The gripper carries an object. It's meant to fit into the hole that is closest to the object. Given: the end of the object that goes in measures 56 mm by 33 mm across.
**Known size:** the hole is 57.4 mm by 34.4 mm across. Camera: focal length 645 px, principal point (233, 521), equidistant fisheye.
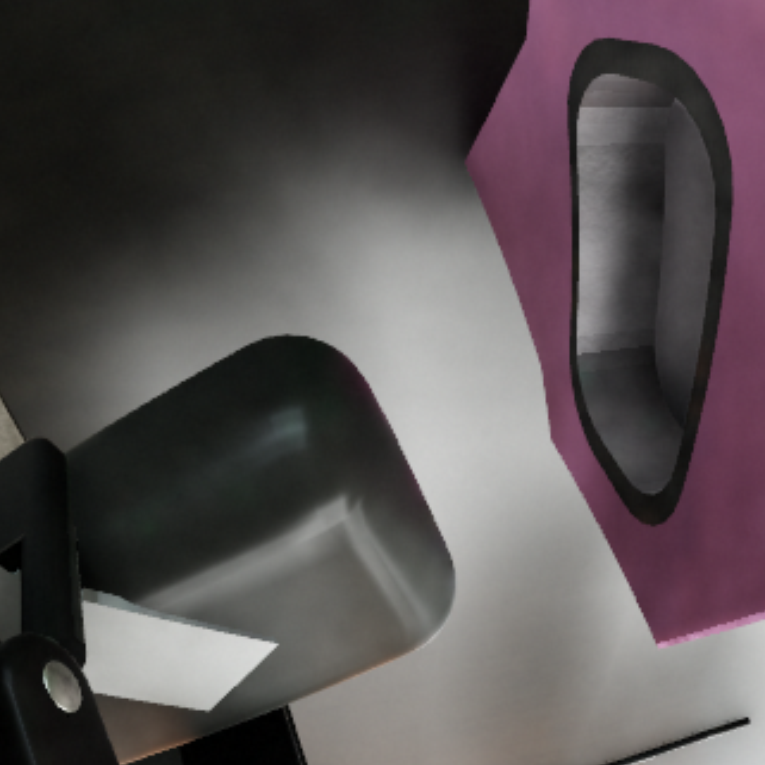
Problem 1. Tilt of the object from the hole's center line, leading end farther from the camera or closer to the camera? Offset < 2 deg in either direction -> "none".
Closer

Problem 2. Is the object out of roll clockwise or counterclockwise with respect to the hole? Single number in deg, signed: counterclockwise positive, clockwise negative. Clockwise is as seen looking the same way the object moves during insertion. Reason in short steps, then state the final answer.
Across its leading end, its midline runs from (391, 431) to (438, 523)
Matched to the hole, that would run from (393, 436) to (436, 518)
So it's rolled about 6° clockwise
Answer: -6

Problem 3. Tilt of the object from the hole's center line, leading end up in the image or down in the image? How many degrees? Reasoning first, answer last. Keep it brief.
Leading end at (413, 474)
50 mm back along its center line: (134, 610)
If it were straight, that would be at (95, 529)
The difference has a component of 89.8 px down in the image
At about 6.07 px/mm, that's 89.8 / 6.07 = 14.8 mm
Its rear end leans asin(14.8 / 50) = 17° that way, so its leading end points up in the image
Answer: Up, 17 deg

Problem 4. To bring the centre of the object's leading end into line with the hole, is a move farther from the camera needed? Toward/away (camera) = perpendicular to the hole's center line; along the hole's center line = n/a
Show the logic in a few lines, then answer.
Leading end at (413, 474), hole at (631, 290)
Gap along the axis ≈ 33.5 mm
Pushed straight in, it lands at (617, 439)
Its miss has a component of 38.4 px farther from the camera
Scale that way ≈ 2.93 px/mm
Offset = 38.4 / 2.93 = 13.1 mm
Answer: No
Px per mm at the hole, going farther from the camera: 3.4
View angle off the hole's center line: 62 deg
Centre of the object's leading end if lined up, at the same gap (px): (397, 320)
